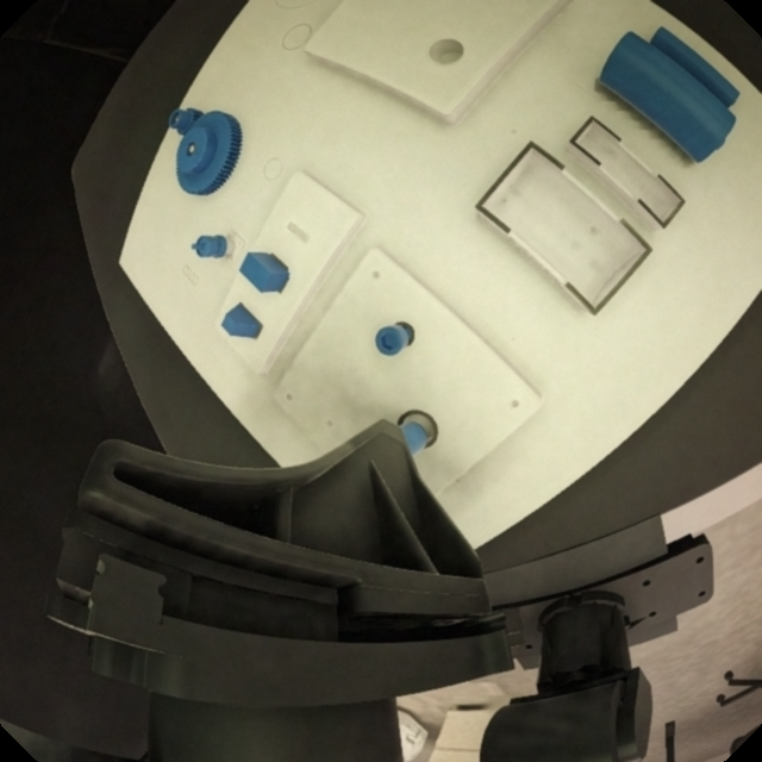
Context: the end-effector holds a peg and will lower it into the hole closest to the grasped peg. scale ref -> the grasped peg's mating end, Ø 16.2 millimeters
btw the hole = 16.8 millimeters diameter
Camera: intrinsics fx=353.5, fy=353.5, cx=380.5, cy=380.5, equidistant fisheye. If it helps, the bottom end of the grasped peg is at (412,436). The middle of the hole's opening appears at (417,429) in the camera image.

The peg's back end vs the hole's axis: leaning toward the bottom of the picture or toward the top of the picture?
up

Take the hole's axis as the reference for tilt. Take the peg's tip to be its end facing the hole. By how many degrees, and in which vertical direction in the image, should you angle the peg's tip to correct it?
8° up

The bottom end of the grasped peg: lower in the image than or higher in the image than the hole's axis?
lower

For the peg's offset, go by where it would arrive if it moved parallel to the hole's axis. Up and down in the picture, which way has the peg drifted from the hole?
Down

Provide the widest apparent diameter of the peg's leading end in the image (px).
32

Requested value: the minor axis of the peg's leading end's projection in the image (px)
28

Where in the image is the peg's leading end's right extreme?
(427,439)

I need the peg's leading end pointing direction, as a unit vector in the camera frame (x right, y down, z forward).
[0.47, -0.13, 0.87]

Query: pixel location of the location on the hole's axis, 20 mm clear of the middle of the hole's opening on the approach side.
(405,446)

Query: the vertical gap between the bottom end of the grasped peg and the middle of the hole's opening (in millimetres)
5.3

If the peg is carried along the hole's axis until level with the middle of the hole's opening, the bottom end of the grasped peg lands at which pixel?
(415,432)

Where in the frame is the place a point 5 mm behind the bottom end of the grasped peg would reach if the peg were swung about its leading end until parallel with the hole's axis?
(409,440)

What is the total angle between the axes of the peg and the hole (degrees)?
10
